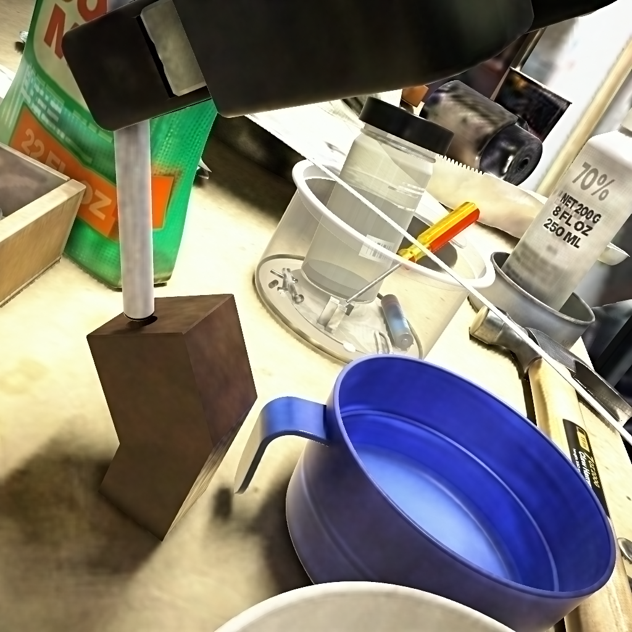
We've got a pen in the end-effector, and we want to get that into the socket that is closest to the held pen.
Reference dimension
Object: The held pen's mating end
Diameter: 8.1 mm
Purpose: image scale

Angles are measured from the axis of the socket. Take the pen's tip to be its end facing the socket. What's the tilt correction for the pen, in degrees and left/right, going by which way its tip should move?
11.2° right
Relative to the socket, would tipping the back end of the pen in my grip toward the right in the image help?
No
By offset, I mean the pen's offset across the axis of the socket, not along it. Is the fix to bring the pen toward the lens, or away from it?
Away from the lens, 4.6 mm.
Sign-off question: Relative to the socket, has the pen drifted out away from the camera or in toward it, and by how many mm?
In toward the camera, 4.6 mm
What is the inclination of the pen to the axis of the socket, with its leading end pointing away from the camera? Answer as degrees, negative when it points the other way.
17.1
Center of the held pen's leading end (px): (139, 314)
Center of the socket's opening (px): (141, 321)
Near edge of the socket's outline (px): (142, 326)
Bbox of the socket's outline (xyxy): [125, 315, 157, 328]
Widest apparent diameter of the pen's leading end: 31 px
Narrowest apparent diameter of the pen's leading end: 16 px
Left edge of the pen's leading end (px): (123, 315)
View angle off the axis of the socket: 73.0 degrees
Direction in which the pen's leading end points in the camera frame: [-0.10, 0.84, 0.53]
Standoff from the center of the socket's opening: 3.8 mm
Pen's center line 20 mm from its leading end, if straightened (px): (118, 243)
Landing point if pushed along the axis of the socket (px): (142, 326)
